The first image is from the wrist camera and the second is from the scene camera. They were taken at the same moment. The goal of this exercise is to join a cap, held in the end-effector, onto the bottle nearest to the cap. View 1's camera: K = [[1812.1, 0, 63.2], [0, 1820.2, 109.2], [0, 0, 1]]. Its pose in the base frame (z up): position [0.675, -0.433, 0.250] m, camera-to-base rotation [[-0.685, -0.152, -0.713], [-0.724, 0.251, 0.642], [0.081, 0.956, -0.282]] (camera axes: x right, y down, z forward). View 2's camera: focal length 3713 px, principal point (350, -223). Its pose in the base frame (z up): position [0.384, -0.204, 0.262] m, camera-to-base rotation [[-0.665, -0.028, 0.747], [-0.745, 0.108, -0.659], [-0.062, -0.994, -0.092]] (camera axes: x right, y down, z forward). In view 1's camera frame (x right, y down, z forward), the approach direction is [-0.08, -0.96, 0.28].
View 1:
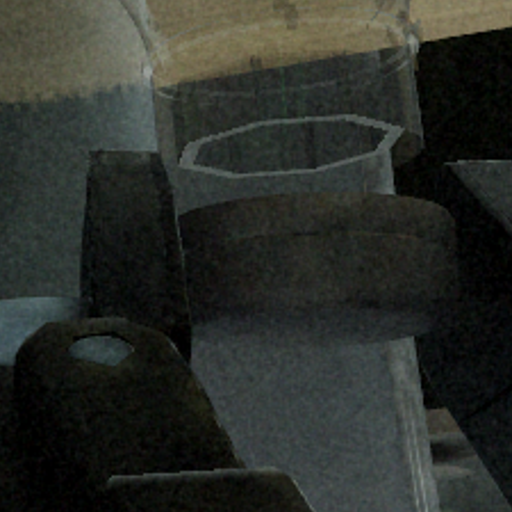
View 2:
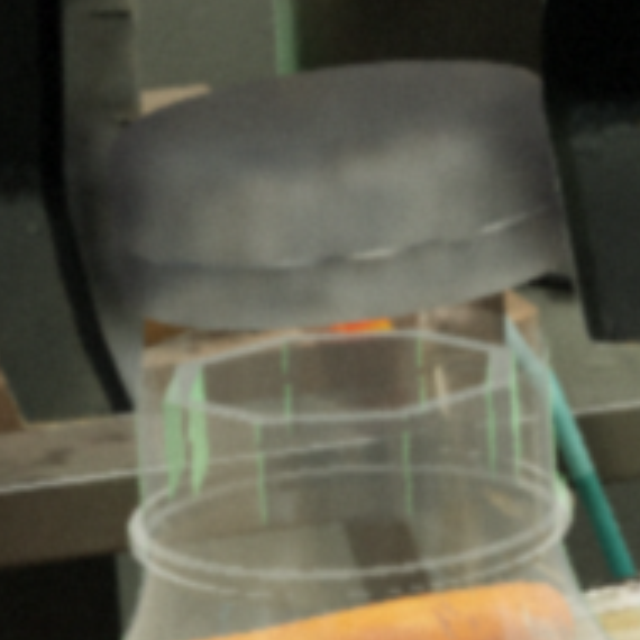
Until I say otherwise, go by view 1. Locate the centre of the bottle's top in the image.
(289, 148)

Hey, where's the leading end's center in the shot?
(307, 224)

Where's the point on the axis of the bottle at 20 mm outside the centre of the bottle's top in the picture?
(315, 367)

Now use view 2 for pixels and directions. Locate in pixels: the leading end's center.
(351, 268)

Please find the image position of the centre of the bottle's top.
(341, 374)

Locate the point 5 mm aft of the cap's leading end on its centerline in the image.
(340, 182)

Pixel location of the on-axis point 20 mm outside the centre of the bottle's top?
(319, 31)

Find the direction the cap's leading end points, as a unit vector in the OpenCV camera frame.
[0.13, 0.99, 0.10]

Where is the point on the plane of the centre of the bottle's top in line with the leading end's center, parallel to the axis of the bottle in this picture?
(359, 383)

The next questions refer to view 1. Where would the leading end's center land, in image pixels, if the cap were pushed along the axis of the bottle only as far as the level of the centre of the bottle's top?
(298, 153)

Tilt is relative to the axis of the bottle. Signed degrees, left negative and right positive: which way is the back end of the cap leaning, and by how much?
-4°

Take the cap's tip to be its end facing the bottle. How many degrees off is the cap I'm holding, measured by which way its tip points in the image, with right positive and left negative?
4°

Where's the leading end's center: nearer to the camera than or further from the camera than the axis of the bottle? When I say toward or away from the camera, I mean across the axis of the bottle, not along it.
further

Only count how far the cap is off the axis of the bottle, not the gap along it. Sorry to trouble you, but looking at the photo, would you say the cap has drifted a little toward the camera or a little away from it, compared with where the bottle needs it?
away

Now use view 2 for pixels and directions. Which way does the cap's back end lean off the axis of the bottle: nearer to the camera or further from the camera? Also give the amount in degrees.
0°
